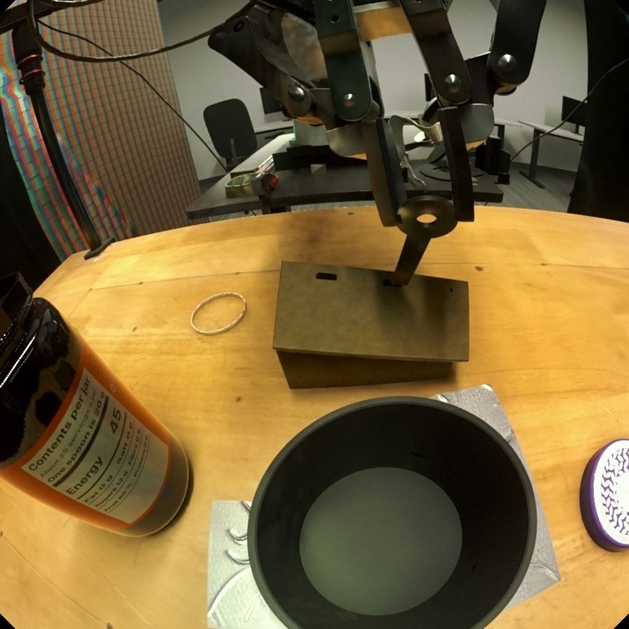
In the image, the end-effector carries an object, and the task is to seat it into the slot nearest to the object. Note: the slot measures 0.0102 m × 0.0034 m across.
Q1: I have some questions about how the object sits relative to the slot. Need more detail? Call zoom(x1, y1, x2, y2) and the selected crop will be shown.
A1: zoom(360, 230, 460, 330)
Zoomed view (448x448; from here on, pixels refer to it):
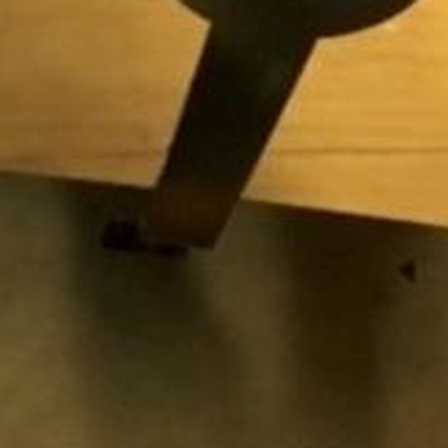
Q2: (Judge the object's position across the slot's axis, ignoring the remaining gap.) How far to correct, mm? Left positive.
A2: 1 mm
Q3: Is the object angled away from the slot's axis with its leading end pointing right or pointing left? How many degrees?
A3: Right, 4.4°
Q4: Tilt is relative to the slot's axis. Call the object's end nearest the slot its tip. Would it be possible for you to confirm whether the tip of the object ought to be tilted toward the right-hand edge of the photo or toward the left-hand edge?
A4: It ought to be tilted toward the left-hand edge.
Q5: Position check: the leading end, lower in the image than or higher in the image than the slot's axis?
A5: Lower
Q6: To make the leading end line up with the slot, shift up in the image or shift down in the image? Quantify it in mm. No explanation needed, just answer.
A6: Up, 2 mm
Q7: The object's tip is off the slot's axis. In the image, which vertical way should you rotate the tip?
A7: Up
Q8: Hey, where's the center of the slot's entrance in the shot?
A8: (145, 239)
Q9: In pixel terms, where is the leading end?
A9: (175, 239)
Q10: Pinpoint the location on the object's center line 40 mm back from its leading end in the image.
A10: (277, 7)
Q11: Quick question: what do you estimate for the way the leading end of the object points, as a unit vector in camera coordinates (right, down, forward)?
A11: [0.04, 0.37, 0.93]
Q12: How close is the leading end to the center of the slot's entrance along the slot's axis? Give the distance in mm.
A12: 8 mm
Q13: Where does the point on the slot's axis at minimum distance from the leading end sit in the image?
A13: (167, 218)
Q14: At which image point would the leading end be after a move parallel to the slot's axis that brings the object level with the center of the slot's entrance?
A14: (153, 259)
